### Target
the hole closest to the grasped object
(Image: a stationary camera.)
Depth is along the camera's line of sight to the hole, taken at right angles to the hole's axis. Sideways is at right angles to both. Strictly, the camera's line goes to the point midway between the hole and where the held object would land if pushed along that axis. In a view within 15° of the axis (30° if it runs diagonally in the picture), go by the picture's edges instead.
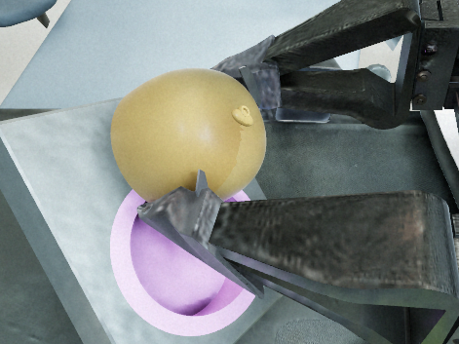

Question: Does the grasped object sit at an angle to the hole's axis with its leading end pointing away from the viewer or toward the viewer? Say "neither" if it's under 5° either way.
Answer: Toward

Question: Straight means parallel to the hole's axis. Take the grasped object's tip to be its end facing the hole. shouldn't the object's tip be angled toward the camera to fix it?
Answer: no

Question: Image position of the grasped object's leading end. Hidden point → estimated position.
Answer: [175, 146]

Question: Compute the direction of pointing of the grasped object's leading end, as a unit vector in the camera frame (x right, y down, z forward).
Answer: [-0.81, 0.28, 0.52]

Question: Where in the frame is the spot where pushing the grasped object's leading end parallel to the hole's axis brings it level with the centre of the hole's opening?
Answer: [157, 162]

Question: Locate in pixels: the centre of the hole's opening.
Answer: [200, 242]

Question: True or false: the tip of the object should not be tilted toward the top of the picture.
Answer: True

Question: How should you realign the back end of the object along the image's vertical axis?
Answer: Tilt it up

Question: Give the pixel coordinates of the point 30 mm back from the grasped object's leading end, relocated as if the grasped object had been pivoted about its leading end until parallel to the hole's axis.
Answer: [222, 107]

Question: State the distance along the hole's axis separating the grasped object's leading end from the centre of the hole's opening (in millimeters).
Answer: 14.6 mm

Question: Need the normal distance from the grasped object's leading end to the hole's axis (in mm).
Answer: 33.5 mm
